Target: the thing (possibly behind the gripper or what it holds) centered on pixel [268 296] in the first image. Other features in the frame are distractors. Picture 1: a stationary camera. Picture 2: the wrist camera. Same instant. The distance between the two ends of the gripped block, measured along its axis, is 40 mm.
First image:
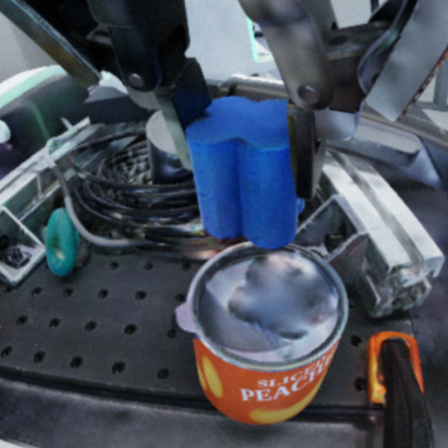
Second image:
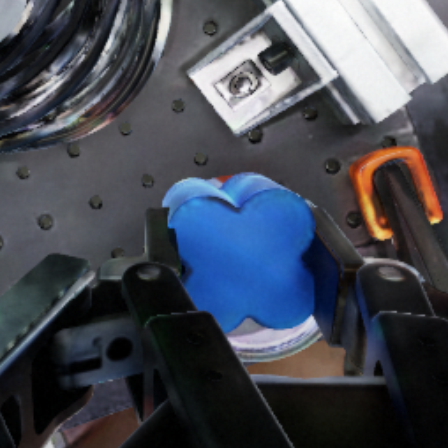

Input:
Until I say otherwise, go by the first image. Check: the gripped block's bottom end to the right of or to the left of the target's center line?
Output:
left

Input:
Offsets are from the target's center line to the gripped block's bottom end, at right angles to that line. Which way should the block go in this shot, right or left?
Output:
It should go right.

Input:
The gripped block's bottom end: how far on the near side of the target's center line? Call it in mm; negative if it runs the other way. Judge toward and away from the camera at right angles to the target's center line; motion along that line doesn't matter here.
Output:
-23.0

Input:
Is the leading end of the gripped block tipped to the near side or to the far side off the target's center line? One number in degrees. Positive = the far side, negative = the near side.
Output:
2

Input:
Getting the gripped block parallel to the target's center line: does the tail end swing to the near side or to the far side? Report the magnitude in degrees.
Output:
far side, 2°

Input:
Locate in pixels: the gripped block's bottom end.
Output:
[254, 211]

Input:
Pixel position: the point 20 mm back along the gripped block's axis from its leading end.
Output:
[252, 168]

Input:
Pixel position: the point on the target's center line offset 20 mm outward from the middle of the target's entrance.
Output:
[271, 259]

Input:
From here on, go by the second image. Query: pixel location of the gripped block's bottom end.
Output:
[222, 232]

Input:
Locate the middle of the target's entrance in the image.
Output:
[254, 274]

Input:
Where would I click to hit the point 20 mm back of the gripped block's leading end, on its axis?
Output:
[231, 246]

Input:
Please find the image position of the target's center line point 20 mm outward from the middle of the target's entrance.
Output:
[265, 289]

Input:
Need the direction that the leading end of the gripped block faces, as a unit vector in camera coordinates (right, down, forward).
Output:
[0.08, -0.13, 0.99]

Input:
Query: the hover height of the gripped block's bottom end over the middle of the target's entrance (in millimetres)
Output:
22.6 mm

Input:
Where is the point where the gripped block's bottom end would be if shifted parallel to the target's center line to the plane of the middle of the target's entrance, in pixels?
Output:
[214, 221]

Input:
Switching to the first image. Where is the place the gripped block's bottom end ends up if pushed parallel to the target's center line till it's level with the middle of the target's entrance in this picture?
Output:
[254, 253]
